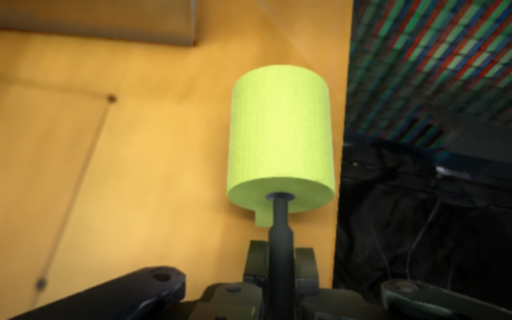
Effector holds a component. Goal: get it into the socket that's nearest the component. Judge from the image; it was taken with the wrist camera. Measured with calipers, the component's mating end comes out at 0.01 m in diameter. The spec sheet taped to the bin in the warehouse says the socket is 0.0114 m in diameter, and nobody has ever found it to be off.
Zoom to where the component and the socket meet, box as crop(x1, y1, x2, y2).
crop(220, 170, 340, 290)
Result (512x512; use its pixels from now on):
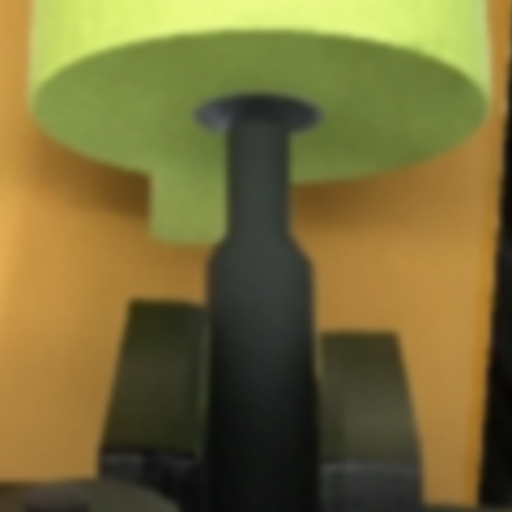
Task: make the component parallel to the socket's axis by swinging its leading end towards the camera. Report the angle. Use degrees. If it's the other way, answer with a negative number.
1
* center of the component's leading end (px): x=257, y=132
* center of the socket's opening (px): x=258, y=116
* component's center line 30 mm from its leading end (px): x=259, y=460
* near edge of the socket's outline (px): x=257, y=94
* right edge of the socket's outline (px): x=318, y=116
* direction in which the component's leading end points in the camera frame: [0.02, -0.90, 0.44]
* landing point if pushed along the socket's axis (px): x=257, y=108
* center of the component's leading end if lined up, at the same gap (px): x=258, y=139
